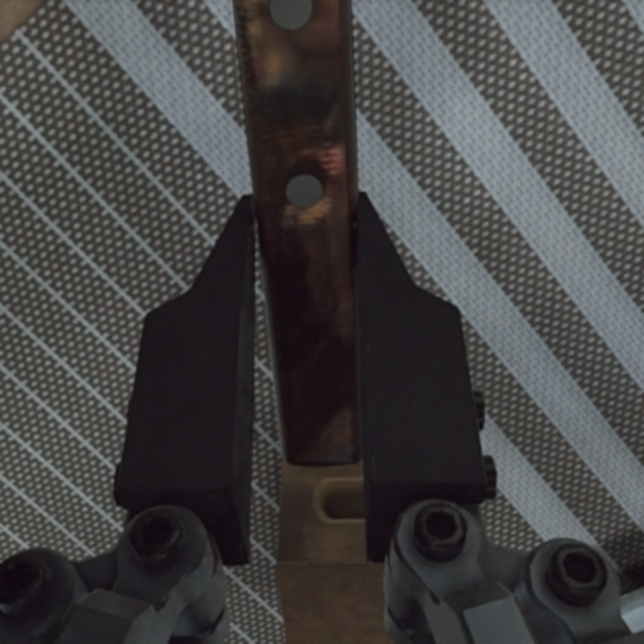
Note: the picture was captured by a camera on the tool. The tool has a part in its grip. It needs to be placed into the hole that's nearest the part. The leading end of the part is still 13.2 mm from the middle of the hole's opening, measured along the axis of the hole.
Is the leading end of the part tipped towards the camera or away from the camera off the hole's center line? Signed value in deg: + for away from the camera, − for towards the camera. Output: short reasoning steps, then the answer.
If it were straight, the part would be seen about 43° from end-on
It's seen about 43° from end-on
Its rear end leans 43 - 43 = 0°
=> 0
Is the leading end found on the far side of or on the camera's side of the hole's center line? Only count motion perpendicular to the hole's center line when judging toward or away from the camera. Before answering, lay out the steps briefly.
Leading end at (324, 454), hole at (363, 499)
Gap along the axis ≈ 13.2 mm
Pushed straight in, it lands at (326, 495)
Its miss has a component of 4.2 px away from the camera
Scale that way ≈ 3.59 px/mm
Offset = 4.2 / 3.59 = 1.2 mm
=> far side
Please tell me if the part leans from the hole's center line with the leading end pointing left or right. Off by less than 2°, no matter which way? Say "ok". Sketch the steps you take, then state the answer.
Leading end at (324, 454)
50 mm back along its center line: (310, 249)
If it were straight, that would be at (312, 248)
The difference has a component of 2.0 px left
At about 5.9 px/mm, that's 2.0 / 5.9 = 0.3 mm
Its rear end leans asin(0.3 / 50) = 0° that way
=> ok
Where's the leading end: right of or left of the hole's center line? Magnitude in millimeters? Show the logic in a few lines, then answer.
Leading end at (324, 454), hole at (363, 499)
Gap along the axis ≈ 13.2 mm
Pushed straight in, it lands at (326, 495)
Its miss has a component of 36.8 px left
Scale that way ≈ 4.58 px/mm
Offset = 36.8 / 4.58 = 8.0 mm
=> left, 8.0 mm
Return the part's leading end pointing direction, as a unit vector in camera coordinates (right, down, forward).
[0.05, 0.80, 0.60]
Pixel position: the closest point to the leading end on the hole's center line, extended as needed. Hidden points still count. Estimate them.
(363, 457)
